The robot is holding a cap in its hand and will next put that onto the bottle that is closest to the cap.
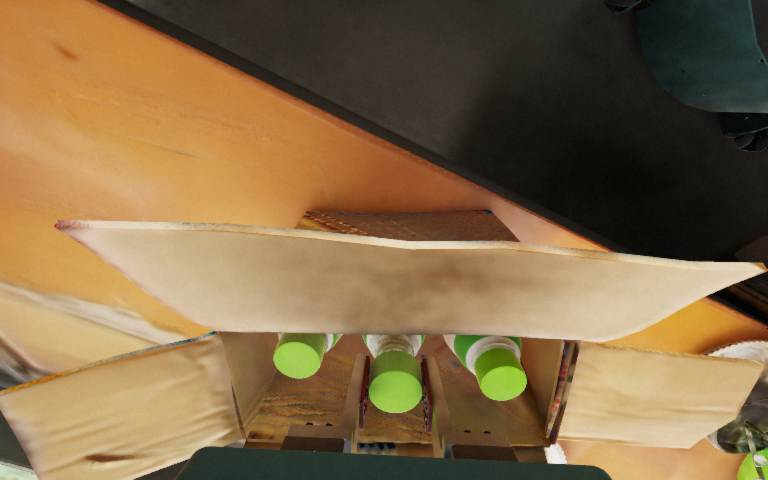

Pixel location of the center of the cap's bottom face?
(395, 372)
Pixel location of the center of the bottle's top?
(394, 361)
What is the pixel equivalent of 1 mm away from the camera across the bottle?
1.2
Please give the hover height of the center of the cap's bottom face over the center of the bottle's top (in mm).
15.2 mm
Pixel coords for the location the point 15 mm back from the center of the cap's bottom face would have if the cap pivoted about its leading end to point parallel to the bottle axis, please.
(395, 392)
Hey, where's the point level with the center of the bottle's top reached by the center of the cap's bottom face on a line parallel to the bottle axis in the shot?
(394, 354)
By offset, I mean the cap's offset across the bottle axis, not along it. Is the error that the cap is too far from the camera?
No
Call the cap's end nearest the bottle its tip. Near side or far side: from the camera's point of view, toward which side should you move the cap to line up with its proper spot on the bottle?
Far side
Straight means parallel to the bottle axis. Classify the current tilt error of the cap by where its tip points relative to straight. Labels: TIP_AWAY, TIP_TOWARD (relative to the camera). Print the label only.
TIP_AWAY
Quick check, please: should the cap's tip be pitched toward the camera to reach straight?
Yes
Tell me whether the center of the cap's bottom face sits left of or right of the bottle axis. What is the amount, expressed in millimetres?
Right, 0.2 mm
